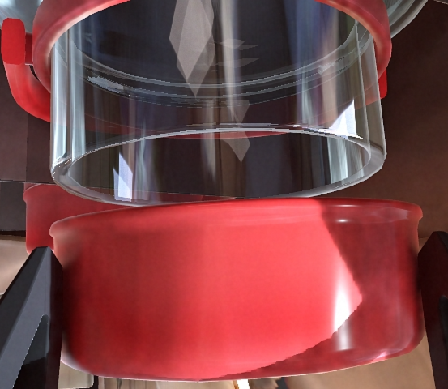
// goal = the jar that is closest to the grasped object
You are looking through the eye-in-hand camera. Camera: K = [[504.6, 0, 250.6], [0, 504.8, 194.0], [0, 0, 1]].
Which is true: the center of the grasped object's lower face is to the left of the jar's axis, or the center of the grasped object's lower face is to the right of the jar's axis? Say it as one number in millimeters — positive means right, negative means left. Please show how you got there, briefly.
Leading end at (238, 222), jar at (222, 180)
Gap along the axis ≈ 12.5 mm
Pushed straight on, it lands at (235, 183)
Its miss has a component of 13.1 px right
Scale that way ≈ 3.19 px/mm
Offset = 13.1 / 3.19 = 4.1 mm
Answer: +4.1
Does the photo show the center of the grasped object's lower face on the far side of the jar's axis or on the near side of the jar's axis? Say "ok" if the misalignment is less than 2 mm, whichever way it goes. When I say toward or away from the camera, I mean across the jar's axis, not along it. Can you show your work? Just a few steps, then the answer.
Leading end at (238, 222), jar at (222, 180)
Gap along the axis ≈ 12.5 mm
Pushed straight on, it lands at (235, 183)
Its miss has a component of 3.4 px to the far side
Scale that way ≈ 0.69 px/mm
Offset = 3.4 / 0.69 = 4.9 mm
Answer: far side
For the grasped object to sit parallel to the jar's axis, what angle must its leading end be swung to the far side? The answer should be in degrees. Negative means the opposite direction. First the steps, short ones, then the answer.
If it were straight, the grasped object would be seen about 82° from end-on
It's seen about 85° from end-on
Its tail end leans 85 - 82 = 3° to the far side, so its leading end points to the near side
Answer: +3
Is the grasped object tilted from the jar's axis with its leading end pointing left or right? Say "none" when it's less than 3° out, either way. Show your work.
Leading end at (238, 222)
30 mm back along its center line: (242, 320)
If it were straight, that would be at (243, 320)
The difference has a component of 1.1 px left
At about 3.29 px/mm, that's 1.1 / 3.29 = 0.3 mm
Its tail end leans asin(0.3 / 30) = 1° that way, so its leading end points right
Answer: none
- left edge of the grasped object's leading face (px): (60, 230)
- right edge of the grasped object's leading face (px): (410, 214)
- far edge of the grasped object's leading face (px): (237, 234)
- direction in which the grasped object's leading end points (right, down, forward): [-0.05, -0.99, 0.14]
